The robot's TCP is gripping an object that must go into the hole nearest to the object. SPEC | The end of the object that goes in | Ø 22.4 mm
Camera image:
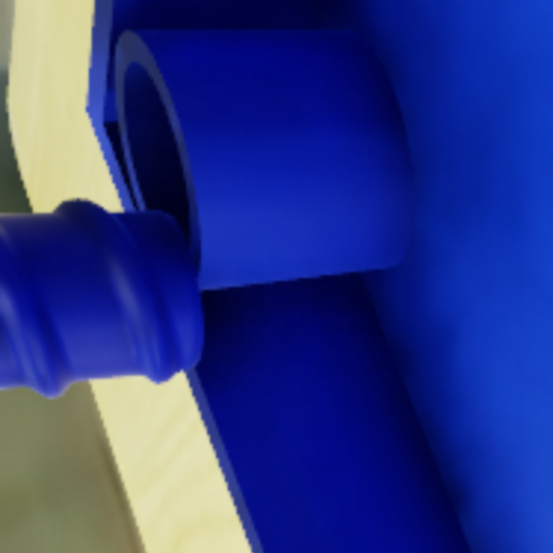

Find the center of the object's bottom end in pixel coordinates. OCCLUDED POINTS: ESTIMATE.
(179, 292)
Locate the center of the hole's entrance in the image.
(156, 165)
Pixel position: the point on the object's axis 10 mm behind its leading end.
(86, 297)
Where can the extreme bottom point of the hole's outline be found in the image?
(180, 264)
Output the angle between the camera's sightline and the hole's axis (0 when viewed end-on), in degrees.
78
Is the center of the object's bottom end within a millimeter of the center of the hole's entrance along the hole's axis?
yes
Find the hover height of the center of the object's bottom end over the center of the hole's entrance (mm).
1
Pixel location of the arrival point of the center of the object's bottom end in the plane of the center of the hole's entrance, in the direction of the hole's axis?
(186, 291)
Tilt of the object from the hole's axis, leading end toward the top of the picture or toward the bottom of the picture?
down
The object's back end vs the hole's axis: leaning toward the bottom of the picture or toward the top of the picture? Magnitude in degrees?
4 deg up
